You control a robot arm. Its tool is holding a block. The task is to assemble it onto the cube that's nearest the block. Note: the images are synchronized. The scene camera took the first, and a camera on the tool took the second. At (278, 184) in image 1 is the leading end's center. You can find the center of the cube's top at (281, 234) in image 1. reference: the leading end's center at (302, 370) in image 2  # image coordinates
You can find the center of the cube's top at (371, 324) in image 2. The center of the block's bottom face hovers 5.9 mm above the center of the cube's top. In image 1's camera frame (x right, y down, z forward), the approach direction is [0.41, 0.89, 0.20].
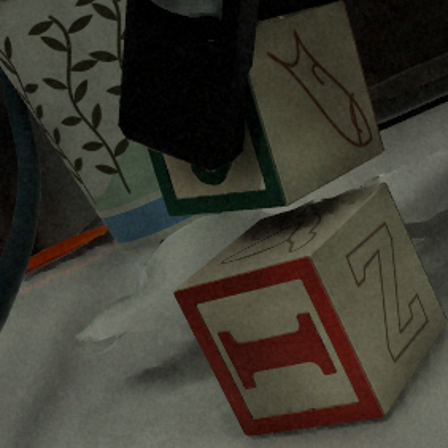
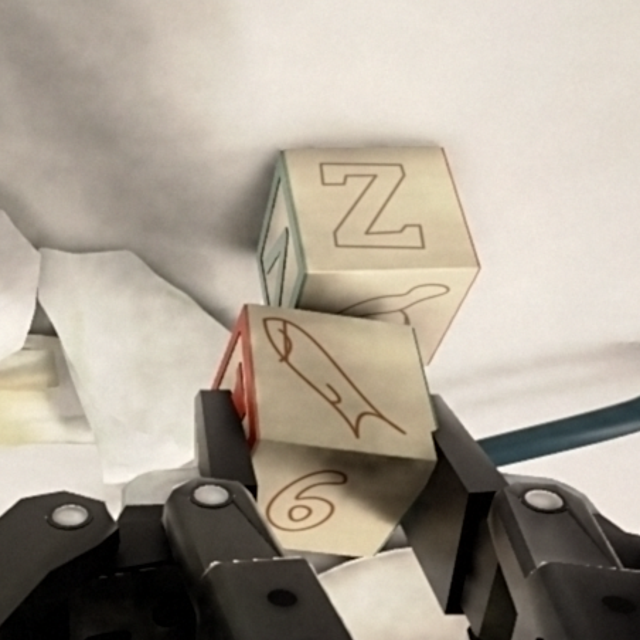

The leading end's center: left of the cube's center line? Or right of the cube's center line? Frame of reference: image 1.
Right

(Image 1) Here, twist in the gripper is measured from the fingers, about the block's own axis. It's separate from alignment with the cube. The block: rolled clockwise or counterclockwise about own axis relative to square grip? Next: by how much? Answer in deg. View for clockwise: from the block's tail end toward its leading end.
10 degrees clockwise

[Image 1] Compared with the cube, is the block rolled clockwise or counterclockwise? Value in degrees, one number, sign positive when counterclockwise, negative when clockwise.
-8

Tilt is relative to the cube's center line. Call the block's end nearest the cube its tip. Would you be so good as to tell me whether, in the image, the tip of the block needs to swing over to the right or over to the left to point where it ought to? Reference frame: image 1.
It needs to swing 9° over to the right.

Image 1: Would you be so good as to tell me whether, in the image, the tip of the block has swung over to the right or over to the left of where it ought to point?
It has swung 9° over to the left.

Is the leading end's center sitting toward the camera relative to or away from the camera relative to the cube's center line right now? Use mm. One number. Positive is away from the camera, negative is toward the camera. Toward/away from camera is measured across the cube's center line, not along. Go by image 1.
13

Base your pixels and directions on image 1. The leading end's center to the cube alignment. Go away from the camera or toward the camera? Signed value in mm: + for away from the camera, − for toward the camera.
-13
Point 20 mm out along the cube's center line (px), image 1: (232, 130)
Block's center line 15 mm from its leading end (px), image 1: (256, 107)
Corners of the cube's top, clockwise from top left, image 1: (169, 292), (260, 217), (387, 179), (308, 255)
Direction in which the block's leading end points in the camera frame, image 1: [0.26, 0.94, 0.20]
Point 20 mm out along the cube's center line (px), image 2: (393, 418)
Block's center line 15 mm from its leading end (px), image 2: (311, 434)
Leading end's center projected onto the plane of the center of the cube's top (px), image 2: (297, 344)
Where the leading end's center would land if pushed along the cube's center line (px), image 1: (291, 212)

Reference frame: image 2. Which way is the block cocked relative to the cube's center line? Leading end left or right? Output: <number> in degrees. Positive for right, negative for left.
1
